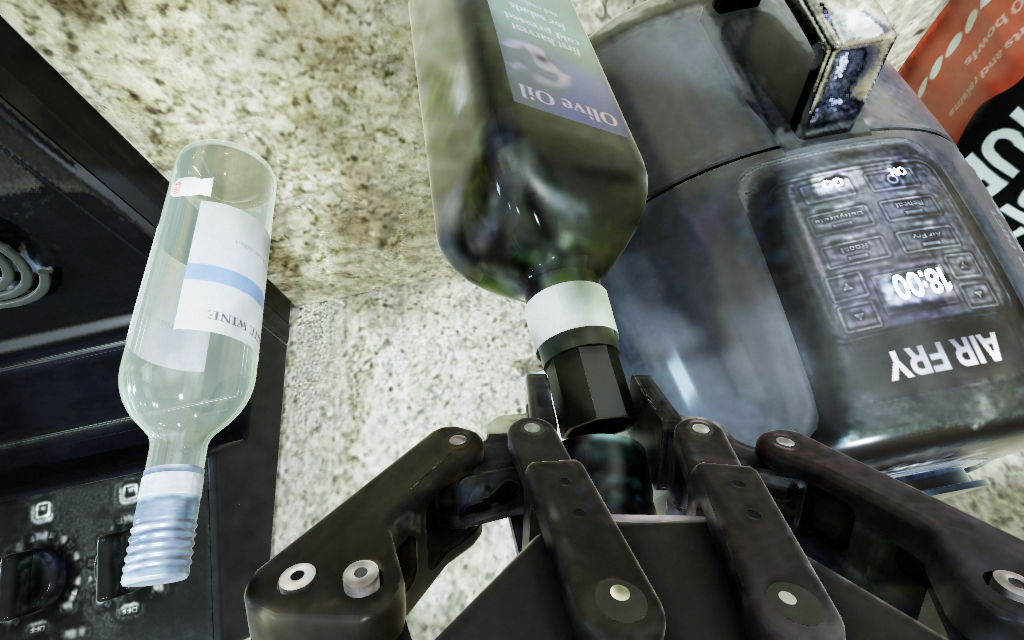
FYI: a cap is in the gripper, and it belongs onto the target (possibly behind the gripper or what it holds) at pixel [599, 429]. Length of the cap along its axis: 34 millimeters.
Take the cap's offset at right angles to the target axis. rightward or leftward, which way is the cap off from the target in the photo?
leftward
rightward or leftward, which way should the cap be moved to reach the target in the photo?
rightward
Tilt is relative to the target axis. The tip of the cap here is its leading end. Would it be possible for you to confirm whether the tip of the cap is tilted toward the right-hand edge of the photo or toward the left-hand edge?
It is tilted toward the right-hand edge.
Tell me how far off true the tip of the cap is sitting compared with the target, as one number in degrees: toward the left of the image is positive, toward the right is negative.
-8°
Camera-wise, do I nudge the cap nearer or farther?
farther
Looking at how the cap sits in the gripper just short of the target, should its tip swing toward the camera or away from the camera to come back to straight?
Its tip should swing 12° toward the camera.
